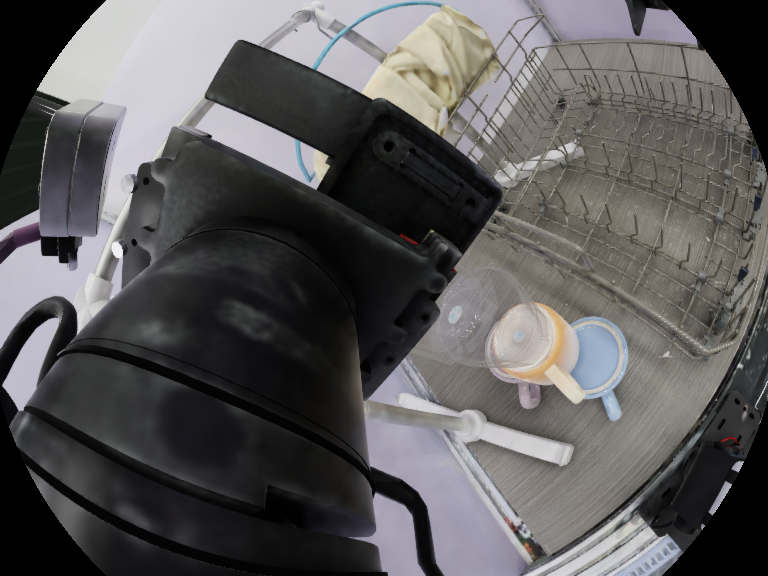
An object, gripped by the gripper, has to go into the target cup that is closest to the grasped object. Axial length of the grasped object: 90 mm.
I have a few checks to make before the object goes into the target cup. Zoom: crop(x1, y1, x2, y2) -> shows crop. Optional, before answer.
crop(380, 190, 630, 440)
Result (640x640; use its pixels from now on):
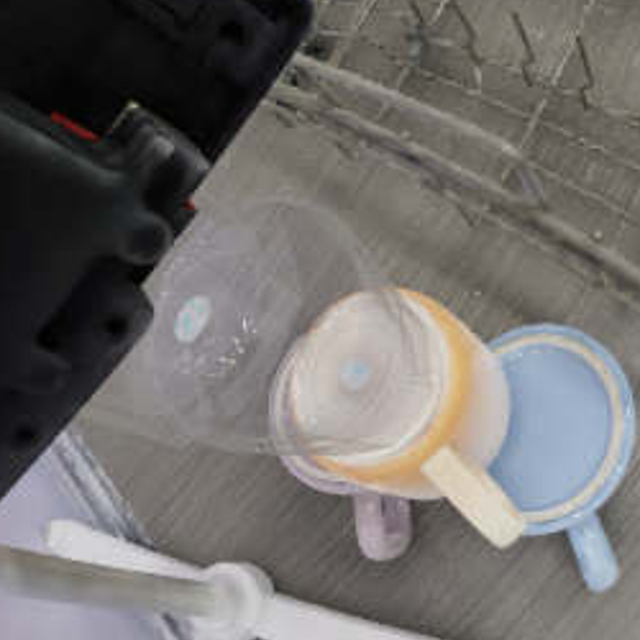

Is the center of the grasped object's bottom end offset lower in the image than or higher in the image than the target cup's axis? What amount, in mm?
lower, 8 mm

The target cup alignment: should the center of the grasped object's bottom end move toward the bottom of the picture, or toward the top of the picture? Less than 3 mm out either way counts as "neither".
up

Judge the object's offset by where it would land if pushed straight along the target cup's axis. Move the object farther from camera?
Yes

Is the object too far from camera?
No

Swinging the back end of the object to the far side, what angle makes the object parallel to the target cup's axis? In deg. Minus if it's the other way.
-15

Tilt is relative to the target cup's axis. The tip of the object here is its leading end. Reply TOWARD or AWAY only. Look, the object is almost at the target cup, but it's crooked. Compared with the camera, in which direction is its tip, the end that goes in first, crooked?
TOWARD

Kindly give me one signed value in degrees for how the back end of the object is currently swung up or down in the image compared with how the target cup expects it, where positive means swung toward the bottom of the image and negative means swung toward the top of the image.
-3°

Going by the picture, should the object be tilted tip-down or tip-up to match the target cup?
tip-up
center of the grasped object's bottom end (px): (207, 327)
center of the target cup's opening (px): (250, 318)
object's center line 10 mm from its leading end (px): (180, 312)
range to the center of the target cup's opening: 22.4 cm
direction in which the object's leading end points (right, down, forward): [0.83, 0.45, 0.32]
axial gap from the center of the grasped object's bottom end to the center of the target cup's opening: 33 mm
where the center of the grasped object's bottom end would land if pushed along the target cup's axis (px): (268, 356)
